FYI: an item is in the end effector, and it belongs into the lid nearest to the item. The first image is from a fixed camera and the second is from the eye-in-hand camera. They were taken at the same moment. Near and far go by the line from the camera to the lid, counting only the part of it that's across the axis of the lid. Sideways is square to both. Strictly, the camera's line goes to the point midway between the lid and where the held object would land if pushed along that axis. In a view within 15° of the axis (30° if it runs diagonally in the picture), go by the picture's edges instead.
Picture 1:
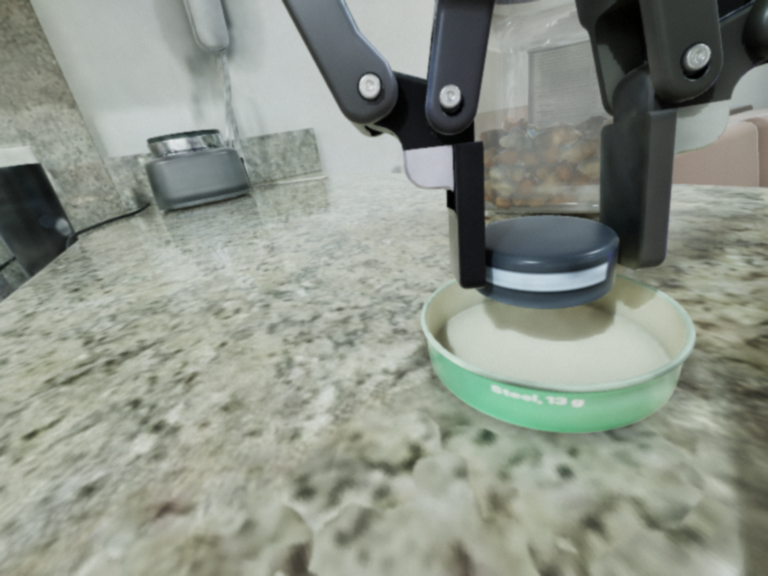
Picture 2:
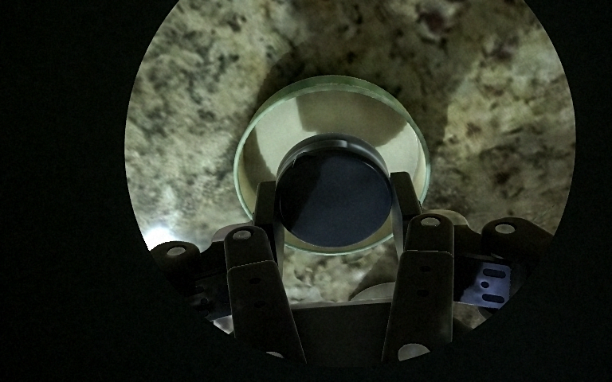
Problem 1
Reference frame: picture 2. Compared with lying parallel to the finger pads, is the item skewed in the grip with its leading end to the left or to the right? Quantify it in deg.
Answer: Right, 0.4 degrees
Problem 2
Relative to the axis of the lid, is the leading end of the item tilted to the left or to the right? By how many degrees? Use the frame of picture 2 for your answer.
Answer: Left, 0.3 degrees
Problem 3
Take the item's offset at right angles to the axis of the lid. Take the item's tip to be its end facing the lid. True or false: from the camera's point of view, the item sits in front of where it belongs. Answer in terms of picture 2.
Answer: True
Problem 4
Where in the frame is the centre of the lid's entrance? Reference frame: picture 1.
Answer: (539, 306)
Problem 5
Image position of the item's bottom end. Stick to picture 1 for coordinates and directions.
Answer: (537, 277)
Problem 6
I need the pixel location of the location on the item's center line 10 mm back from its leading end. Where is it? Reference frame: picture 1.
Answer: (538, 247)
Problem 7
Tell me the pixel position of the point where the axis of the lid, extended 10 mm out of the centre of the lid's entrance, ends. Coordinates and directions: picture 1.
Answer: (540, 277)
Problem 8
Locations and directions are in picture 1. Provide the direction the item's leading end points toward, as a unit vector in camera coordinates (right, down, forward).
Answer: [0.15, 0.89, 0.43]
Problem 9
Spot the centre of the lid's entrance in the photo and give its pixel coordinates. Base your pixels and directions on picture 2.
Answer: (331, 179)
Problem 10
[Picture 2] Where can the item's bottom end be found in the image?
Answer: (332, 181)
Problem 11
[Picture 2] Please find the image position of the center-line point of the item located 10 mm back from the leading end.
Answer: (333, 197)
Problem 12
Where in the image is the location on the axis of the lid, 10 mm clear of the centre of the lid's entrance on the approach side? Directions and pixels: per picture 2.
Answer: (332, 193)
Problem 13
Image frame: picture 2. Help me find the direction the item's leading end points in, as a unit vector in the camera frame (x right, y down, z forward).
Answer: [0.01, -0.55, 0.83]
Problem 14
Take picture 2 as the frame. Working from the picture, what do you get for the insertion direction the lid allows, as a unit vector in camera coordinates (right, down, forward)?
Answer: [0.02, -0.53, 0.85]
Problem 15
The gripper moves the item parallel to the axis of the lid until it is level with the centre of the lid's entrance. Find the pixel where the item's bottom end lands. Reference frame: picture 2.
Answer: (331, 170)
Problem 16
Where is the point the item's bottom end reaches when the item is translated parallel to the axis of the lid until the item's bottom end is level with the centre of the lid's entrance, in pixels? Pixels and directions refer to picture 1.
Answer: (536, 301)
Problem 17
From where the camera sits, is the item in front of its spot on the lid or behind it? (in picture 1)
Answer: behind
